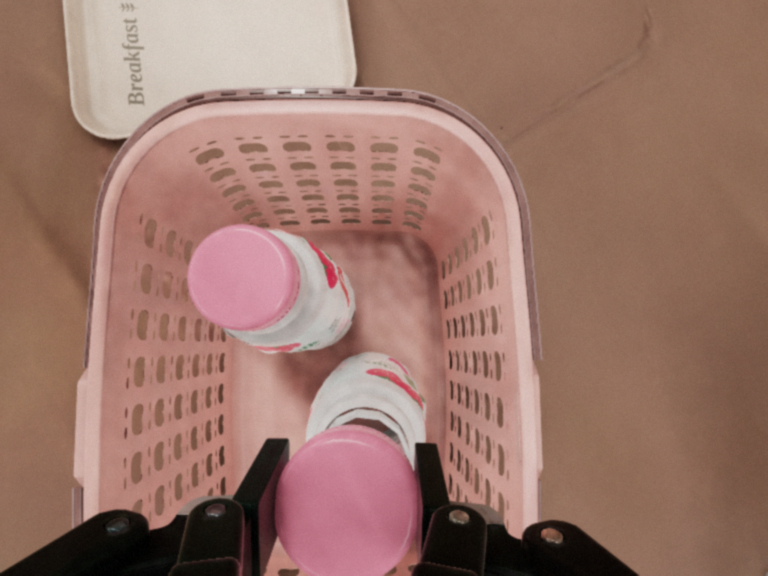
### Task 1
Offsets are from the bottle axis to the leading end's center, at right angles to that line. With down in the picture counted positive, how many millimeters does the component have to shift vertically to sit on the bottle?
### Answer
-1.6 mm

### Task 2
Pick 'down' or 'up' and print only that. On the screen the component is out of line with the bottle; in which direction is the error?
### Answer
down

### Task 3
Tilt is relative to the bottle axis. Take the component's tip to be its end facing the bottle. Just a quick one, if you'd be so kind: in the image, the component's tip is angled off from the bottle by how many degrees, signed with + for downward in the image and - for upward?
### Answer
+4°

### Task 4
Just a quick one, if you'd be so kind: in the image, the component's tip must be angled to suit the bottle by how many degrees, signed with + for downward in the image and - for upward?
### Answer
-4°

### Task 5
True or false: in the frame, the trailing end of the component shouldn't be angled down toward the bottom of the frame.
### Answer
False

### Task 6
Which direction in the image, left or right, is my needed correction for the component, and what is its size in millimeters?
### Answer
Right, 2.7 mm

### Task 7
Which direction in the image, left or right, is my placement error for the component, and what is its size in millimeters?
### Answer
Left, 2.7 mm
